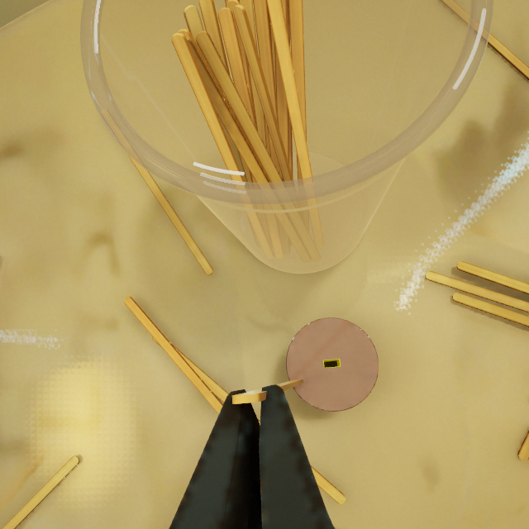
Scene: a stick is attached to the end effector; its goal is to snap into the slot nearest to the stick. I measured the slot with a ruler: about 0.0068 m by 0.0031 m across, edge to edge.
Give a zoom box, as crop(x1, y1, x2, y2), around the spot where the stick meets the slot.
crop(240, 310, 370, 440)
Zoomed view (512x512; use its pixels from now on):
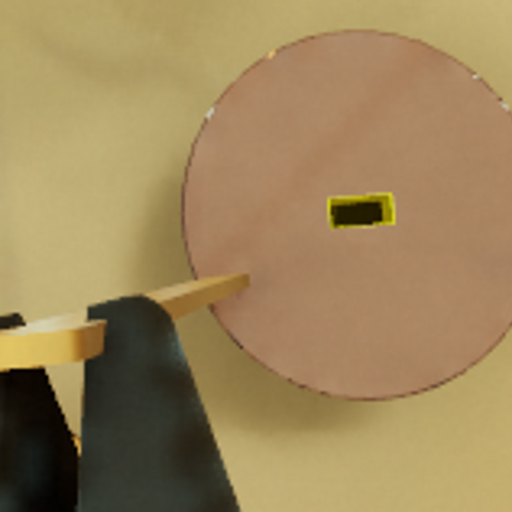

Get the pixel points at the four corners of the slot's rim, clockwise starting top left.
[329, 199], [389, 194], [393, 222], [332, 227]

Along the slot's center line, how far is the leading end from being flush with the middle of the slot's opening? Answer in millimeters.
Unclear from nearly end-on: roughly 0 to 17 mm. A look from the side would settle it.

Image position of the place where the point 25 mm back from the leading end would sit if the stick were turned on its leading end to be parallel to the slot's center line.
[215, 286]

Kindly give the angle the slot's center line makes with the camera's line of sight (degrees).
1.5

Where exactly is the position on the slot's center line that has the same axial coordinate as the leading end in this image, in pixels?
[361, 210]

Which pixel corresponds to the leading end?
[228, 281]

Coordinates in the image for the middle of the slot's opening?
[361, 211]

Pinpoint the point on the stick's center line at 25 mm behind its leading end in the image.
[211, 286]

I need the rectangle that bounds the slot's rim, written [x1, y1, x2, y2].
[329, 194, 393, 227]

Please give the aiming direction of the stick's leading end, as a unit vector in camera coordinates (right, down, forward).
[0.13, 0.22, 0.97]

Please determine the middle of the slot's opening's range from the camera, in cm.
21.0 cm

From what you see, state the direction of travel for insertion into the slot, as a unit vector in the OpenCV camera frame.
[0.12, 0.22, 0.97]

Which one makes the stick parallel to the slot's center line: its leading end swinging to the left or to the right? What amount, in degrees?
0.8 degrees left

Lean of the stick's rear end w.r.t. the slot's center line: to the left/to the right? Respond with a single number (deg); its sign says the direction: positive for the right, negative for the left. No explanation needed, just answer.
-0.8

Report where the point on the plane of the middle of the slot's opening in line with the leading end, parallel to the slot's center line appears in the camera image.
[228, 281]

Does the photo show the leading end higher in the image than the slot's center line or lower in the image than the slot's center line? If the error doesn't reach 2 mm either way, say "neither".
lower

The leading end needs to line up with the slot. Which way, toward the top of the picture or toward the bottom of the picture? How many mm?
8 mm up
